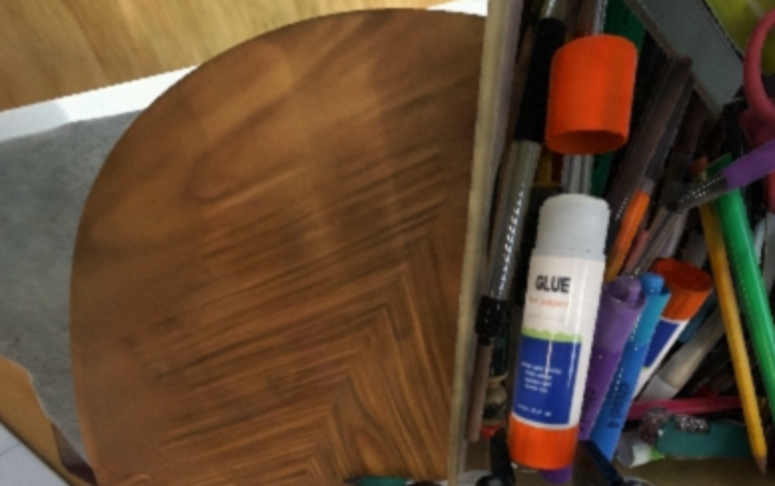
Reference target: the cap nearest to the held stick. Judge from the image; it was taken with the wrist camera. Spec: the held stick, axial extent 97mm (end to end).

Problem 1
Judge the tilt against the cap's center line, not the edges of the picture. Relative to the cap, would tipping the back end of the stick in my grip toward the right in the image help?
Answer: Yes
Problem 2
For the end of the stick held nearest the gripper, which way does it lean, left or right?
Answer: left
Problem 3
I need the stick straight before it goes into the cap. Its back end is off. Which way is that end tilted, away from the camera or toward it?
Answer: Toward the camera.
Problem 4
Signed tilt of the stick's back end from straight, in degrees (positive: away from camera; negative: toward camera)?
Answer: -3°
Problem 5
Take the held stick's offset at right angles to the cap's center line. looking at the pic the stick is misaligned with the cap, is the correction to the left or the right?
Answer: to the right
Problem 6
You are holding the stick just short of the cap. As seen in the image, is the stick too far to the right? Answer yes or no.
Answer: No
